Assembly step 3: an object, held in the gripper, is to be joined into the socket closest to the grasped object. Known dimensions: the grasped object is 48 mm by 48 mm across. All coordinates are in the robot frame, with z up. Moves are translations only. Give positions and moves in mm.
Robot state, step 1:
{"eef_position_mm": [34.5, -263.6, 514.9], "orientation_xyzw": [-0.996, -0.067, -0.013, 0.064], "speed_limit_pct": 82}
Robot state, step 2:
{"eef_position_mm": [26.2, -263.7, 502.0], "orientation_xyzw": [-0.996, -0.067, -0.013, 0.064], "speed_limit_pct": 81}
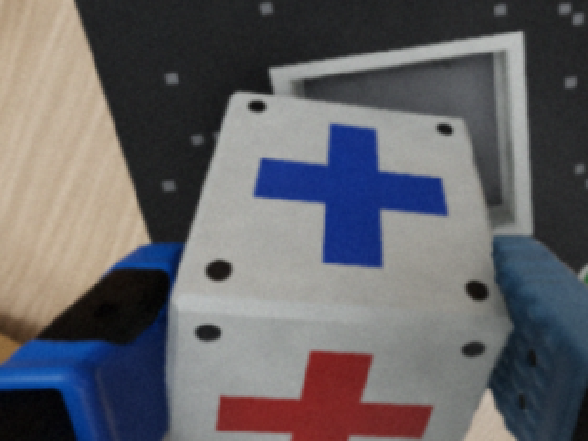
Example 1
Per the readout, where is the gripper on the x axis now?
26.2

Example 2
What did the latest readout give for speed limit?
81%

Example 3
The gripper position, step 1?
[34.5, -263.6, 514.9]
